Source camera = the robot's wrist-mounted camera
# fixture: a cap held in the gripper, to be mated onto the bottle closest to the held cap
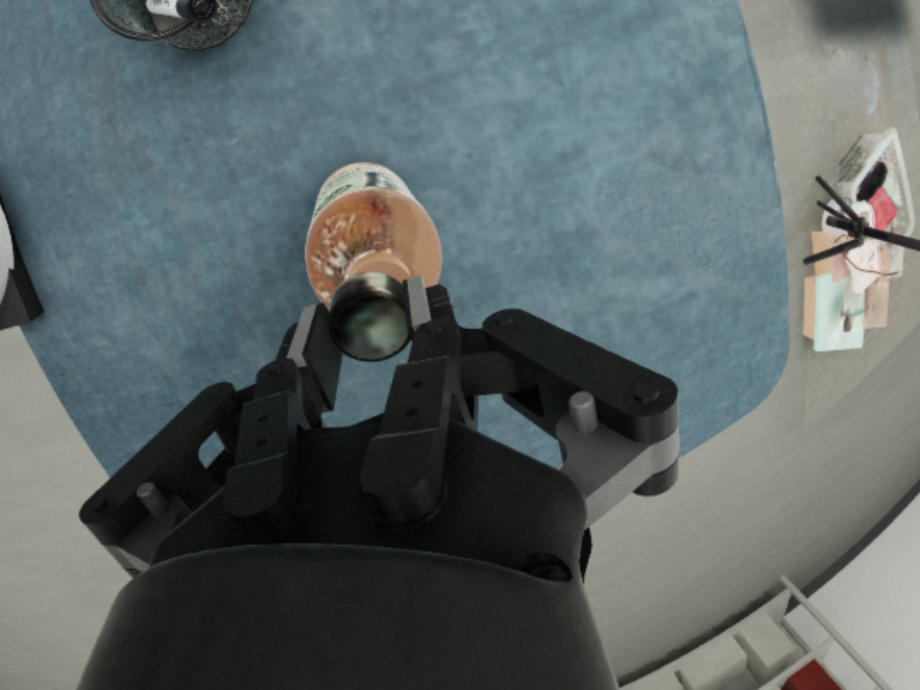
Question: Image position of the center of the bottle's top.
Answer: (380, 293)

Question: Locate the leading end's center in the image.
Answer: (371, 308)

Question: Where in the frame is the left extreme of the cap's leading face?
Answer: (330, 313)

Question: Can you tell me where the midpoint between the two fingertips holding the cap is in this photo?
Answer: (371, 323)

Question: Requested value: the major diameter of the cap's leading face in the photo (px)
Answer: 82

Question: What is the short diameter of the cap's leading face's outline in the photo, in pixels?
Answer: 71

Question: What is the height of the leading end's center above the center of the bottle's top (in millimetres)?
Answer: 11.5

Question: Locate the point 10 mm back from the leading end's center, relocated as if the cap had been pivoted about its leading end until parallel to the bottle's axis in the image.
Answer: (373, 318)

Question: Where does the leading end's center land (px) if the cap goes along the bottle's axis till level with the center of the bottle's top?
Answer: (369, 296)

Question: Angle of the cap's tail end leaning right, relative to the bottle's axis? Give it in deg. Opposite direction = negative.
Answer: -3.7

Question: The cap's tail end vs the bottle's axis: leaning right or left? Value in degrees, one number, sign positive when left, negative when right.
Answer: 3.7

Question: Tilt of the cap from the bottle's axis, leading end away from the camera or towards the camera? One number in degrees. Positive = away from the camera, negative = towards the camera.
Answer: -7.7

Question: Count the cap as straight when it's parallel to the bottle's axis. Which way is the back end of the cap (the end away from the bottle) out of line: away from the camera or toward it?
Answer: Away from the camera

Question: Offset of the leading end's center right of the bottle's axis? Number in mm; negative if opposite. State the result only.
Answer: -4.3

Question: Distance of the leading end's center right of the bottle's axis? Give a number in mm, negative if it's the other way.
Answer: -4.3
